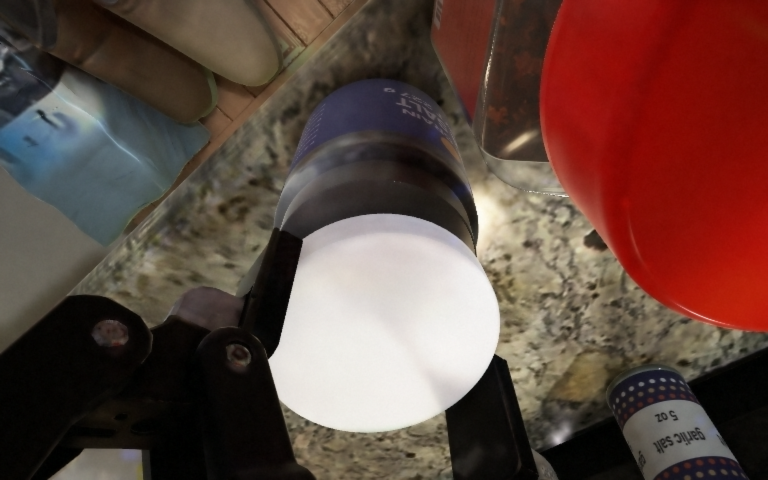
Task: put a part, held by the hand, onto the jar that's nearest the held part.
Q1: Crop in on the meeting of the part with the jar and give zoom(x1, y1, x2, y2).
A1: zoom(150, 100, 530, 480)
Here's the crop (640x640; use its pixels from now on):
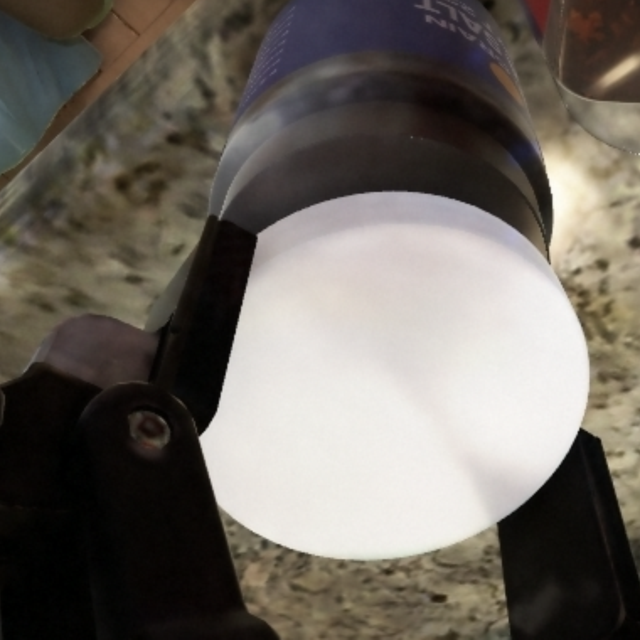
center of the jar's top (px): (379, 287)
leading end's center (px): (382, 369)
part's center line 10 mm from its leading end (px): (387, 407)
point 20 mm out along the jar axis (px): (379, 370)
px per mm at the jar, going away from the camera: 4.6
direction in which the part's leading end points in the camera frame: [-0.10, -0.44, 0.89]
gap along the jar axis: 8.7 mm
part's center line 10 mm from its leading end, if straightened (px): (382, 414)
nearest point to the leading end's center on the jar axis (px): (379, 320)
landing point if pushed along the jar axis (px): (382, 335)

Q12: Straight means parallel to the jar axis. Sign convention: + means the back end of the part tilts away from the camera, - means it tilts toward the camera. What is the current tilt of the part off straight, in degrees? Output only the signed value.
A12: -8

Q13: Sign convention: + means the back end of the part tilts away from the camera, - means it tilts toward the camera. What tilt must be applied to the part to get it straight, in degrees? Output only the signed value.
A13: +8

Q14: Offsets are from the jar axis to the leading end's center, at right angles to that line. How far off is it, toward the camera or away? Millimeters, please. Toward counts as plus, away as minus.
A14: -10.9 mm

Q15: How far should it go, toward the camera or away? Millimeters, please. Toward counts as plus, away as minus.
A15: +10.9 mm

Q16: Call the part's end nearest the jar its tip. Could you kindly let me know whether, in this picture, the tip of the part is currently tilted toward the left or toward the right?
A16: The tip is tilted toward the left.

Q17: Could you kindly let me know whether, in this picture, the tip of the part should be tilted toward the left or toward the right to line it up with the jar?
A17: The tip should be tilted toward the right.
